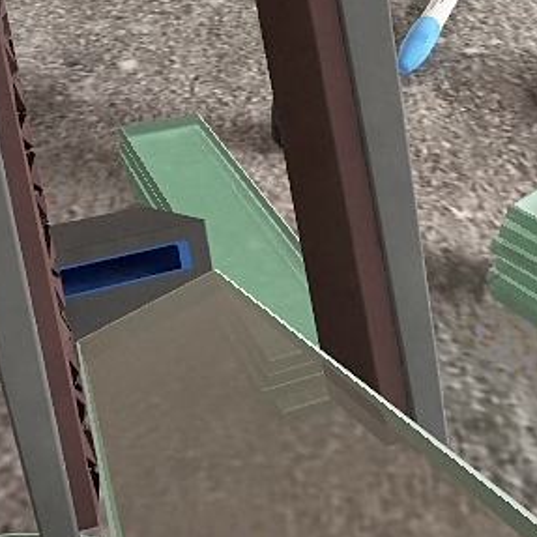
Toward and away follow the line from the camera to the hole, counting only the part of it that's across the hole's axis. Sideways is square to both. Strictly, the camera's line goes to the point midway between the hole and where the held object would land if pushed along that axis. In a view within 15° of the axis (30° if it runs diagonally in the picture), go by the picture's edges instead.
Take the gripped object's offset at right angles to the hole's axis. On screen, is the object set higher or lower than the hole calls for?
lower
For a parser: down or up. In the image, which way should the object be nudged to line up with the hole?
up
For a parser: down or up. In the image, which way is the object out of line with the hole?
down
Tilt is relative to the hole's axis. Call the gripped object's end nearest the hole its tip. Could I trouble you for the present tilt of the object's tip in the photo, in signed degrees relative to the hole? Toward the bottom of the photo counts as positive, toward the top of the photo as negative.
-6°
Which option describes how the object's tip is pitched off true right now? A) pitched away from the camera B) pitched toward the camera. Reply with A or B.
A
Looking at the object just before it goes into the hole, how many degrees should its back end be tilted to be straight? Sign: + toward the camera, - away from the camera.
-7°
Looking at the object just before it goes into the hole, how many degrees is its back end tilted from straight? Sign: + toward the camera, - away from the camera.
+7°
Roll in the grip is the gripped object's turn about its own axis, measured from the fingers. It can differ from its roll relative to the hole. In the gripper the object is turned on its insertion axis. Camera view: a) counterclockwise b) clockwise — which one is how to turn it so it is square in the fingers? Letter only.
b
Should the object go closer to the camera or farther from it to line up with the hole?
Closer
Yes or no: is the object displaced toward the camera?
No
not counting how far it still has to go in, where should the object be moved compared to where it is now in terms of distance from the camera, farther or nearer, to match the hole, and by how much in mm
nearer, 5.0 mm
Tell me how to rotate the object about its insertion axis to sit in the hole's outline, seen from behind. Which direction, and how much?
Clockwise, 16 degrees
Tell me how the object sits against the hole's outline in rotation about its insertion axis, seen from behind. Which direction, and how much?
Counterclockwise, 16 degrees
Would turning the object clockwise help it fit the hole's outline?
Yes.
